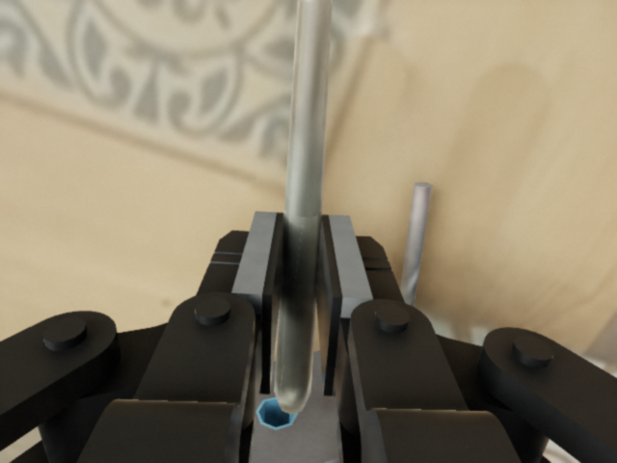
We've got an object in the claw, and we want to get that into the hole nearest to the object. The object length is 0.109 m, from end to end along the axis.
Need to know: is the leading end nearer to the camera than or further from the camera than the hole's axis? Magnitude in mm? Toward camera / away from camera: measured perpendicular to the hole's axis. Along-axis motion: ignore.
Nearer, 5 mm
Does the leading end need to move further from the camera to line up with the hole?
Yes
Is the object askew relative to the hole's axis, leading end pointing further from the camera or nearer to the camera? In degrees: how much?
0°
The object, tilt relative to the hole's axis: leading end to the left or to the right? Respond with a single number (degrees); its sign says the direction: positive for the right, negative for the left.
0
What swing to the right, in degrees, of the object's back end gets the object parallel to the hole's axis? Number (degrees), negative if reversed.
0
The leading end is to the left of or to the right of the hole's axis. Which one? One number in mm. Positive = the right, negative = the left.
4
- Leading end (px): [291, 403]
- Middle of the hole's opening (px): [277, 412]
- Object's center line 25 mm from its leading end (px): [296, 333]
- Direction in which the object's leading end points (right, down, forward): [-0.06, 0.91, 0.41]
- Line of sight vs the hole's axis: 43°
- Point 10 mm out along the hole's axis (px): [278, 387]
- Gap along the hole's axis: 9 mm
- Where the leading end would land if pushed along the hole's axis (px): [290, 424]
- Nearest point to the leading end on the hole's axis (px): [278, 391]
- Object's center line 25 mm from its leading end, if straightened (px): [296, 333]
